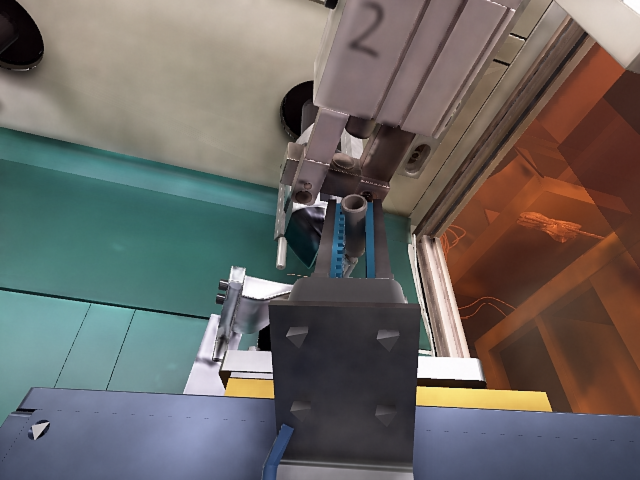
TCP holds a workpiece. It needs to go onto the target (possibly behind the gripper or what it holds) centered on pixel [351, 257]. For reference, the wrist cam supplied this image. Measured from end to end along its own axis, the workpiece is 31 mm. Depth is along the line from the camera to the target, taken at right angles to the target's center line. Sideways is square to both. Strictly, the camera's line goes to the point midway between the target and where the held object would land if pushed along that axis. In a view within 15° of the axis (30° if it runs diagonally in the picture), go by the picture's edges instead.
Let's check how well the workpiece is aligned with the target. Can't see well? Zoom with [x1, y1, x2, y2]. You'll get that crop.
[320, 190, 420, 290]
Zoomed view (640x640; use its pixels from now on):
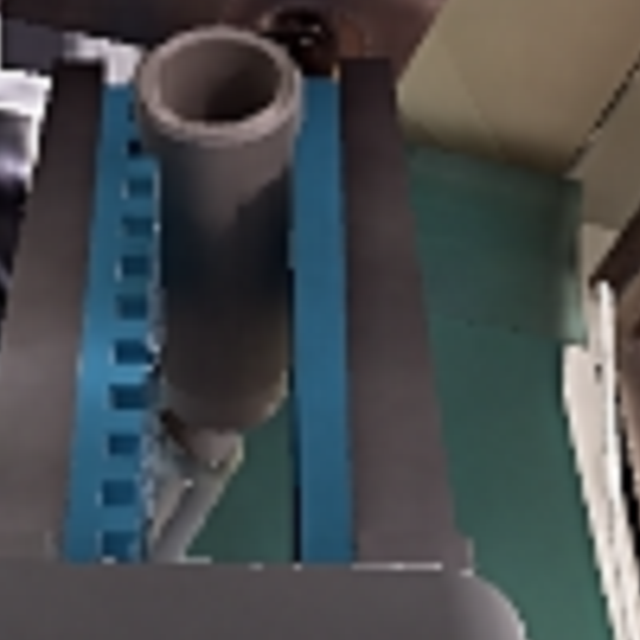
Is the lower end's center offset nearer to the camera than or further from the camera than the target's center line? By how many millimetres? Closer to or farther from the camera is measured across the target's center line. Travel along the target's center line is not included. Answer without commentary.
Further, 0.7 mm
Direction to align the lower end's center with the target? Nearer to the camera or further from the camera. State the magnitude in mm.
Nearer, 0.7 mm
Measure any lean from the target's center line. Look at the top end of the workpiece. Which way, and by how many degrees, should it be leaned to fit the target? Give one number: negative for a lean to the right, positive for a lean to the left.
-19.6°
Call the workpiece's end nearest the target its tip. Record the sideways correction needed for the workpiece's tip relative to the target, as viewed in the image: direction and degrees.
Left, 19.6°
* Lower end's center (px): (224, 384)
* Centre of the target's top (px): (200, 429)
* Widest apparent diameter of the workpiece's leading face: 127 px
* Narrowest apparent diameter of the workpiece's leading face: 96 px
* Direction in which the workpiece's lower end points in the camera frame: [0.08, 0.67, 0.74]
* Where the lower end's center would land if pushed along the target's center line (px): (202, 422)
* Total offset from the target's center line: 0.8 mm
